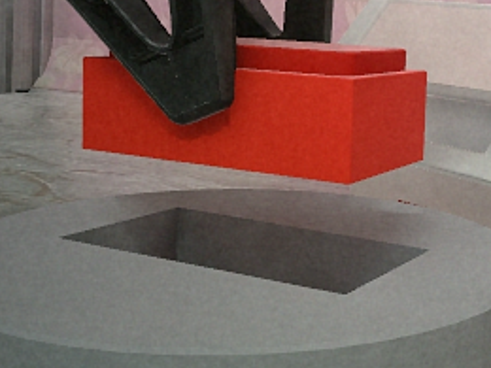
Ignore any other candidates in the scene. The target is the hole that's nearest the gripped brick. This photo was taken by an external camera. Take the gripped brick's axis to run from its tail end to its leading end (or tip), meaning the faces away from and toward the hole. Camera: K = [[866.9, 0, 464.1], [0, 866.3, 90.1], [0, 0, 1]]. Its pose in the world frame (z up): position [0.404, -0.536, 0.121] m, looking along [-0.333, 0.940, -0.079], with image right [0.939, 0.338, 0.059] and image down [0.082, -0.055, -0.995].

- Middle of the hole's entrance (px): (247, 243)
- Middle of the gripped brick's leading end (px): (255, 154)
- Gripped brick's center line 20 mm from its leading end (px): (257, 60)
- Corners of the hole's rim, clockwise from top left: (57, 237), (177, 207), (430, 249), (345, 295)
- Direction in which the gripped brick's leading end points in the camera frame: [-0.05, 0.99, 0.09]

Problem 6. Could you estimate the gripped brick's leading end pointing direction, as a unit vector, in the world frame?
[0.01, 0.02, -1.00]

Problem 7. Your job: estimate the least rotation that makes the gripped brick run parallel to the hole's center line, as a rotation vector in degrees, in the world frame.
[-1, 0, 0]

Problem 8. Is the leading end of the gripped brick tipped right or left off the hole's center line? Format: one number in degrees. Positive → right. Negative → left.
1

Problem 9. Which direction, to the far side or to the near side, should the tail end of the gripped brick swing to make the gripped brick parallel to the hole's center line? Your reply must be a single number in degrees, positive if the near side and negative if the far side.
-1

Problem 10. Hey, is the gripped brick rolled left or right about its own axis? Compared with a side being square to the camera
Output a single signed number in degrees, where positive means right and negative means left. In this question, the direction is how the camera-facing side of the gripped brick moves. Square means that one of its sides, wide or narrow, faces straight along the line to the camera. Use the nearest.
-36
